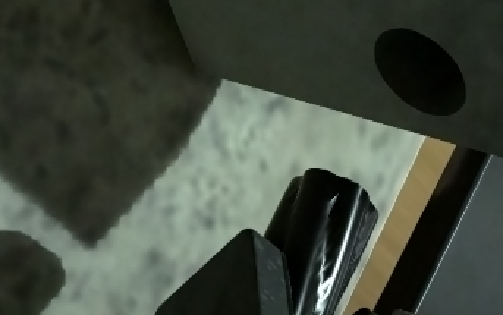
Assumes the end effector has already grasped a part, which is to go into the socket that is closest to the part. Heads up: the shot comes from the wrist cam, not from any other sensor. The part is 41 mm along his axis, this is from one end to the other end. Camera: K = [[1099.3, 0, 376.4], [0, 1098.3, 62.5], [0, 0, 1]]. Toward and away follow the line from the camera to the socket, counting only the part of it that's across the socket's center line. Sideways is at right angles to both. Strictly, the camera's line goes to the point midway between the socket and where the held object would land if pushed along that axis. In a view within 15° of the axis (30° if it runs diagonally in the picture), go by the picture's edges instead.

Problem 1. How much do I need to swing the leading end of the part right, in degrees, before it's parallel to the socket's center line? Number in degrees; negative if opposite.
11

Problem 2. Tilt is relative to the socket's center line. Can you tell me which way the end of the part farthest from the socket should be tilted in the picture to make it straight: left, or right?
Left

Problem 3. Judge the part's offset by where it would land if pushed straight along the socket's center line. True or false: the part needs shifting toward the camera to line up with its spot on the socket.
True

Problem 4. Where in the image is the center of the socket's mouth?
(419,73)

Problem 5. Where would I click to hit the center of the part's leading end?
(336,195)

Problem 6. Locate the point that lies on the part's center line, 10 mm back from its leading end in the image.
(313,245)

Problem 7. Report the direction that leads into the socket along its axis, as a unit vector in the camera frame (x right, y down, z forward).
[0.52, -0.62, 0.59]

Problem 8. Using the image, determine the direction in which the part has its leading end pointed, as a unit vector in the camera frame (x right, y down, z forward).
[0.35, -0.72, 0.60]

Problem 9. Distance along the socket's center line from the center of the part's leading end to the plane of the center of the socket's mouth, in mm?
20.8 mm

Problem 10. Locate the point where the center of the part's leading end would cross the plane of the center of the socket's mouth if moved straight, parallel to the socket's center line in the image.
(400,113)

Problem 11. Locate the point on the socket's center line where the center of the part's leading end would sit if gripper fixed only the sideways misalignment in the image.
(353,157)

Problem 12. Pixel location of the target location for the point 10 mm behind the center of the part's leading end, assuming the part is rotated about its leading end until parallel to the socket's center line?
(302,239)
